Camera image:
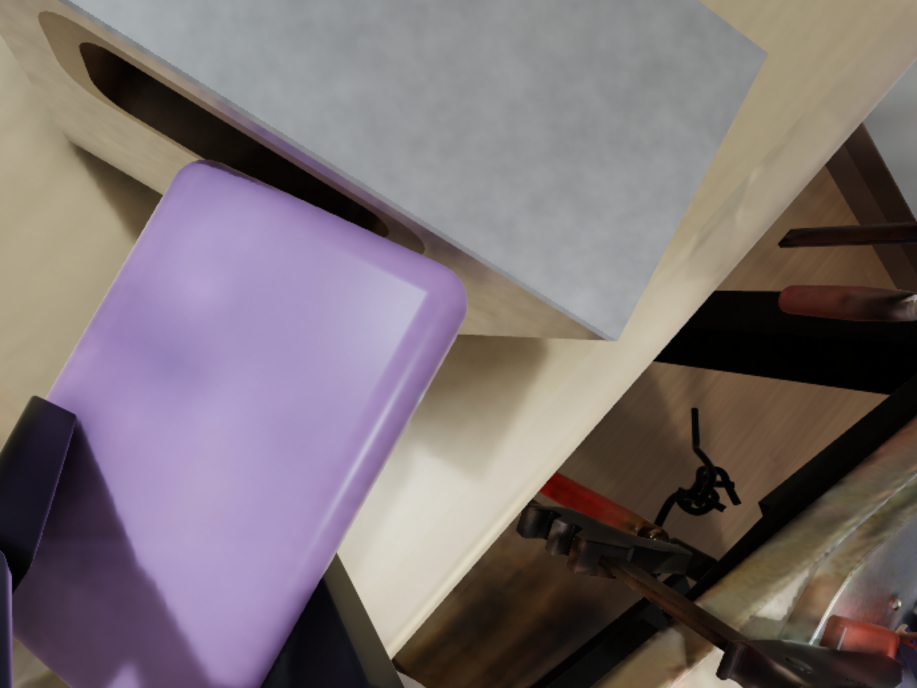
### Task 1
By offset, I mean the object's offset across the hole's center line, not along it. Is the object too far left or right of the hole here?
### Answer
right

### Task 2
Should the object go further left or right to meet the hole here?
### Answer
left
